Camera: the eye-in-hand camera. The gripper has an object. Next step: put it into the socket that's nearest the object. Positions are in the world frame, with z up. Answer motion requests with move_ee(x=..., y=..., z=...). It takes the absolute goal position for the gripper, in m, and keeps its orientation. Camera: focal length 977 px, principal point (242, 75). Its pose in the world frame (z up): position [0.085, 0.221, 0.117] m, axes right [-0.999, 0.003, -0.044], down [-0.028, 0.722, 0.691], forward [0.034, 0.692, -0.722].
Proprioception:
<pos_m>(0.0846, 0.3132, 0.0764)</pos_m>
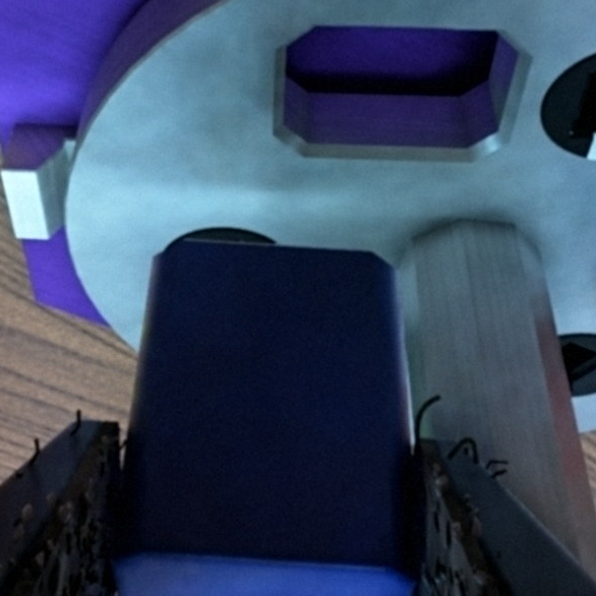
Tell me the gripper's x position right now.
0.0846
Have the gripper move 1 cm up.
move_ee(x=0.0846, y=0.3132, z=0.0864)
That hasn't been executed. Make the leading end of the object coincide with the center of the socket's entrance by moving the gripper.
move_ee(x=0.0703, y=0.3050, z=0.0539)
